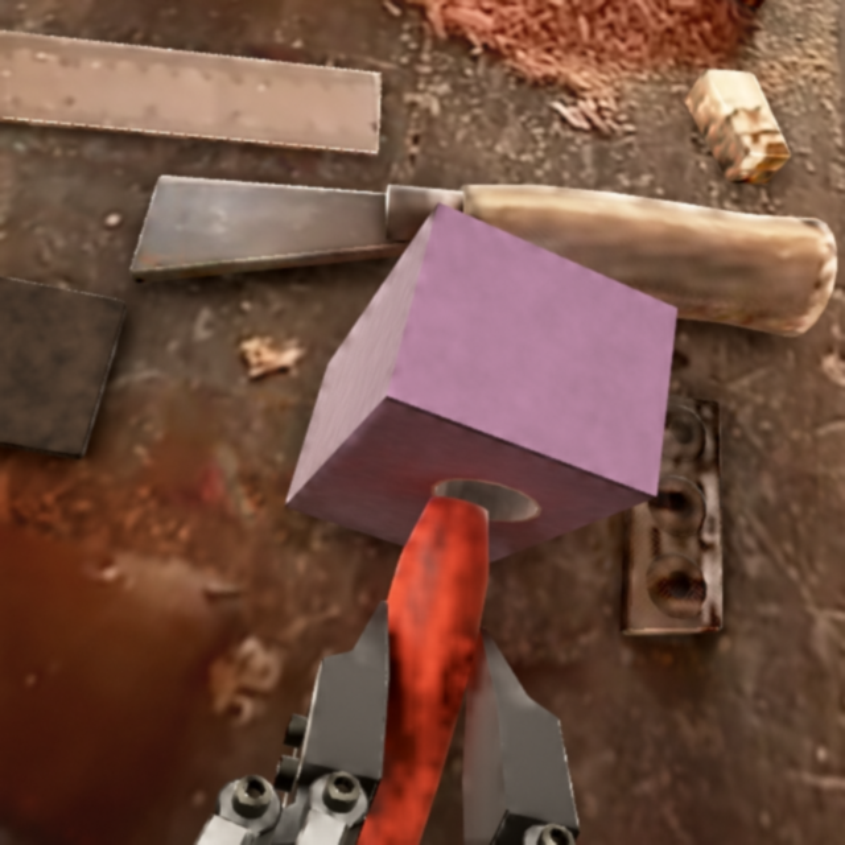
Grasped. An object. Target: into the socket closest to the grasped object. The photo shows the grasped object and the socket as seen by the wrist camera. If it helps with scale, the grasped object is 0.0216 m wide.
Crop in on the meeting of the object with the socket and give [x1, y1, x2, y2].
[290, 365, 770, 845]
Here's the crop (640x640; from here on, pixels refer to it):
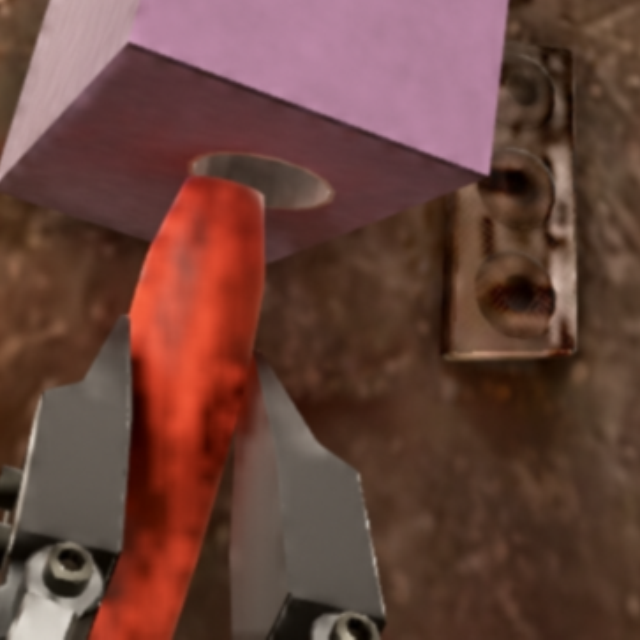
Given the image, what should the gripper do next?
Swing the object's tail end 6.5 degrees nearer to the camera, pivoting on its leading end. Shift the object 5.8 mm to the right and 0.9 mm further from the camera. Then slide it straight in.
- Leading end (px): (225, 188)
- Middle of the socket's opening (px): (260, 182)
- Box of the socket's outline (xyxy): [193, 154, 328, 208]
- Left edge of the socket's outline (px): (192, 167)
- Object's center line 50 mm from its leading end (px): (155, 482)
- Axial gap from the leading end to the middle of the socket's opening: 2.8 mm
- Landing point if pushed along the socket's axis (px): (228, 173)
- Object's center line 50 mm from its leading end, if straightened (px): (161, 483)
